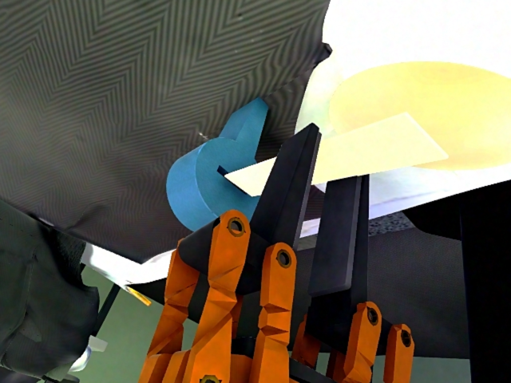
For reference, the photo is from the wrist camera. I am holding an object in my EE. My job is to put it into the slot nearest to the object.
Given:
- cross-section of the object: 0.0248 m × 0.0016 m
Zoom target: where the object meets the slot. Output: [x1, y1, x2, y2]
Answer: [200, 150, 300, 250]
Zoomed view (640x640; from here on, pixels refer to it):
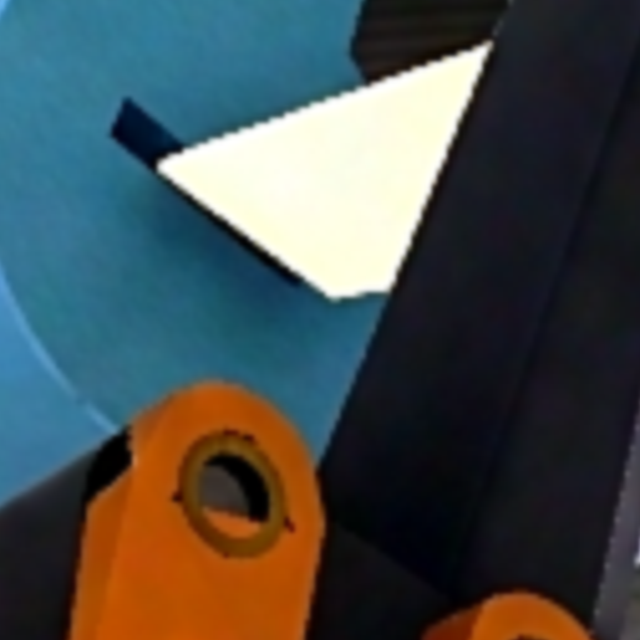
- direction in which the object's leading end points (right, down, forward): [-0.48, 0.10, 0.87]
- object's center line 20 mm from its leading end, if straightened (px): (375, 176)
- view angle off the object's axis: 27°
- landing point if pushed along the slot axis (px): (227, 239)
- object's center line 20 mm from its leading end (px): (336, 206)
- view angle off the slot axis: 45°
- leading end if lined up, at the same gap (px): (234, 185)
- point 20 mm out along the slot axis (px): (336, 139)
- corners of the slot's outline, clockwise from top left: (125, 95), (310, 250), (296, 289), (108, 134)
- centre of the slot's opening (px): (212, 194)
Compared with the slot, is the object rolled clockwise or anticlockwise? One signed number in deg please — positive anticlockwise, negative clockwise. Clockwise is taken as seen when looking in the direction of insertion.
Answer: -1
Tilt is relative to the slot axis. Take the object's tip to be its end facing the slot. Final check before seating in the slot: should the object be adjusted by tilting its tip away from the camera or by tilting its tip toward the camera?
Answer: It should be adjusted by tilting its tip 18° toward the camera.
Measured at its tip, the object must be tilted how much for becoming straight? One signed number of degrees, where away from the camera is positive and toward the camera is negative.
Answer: -18°
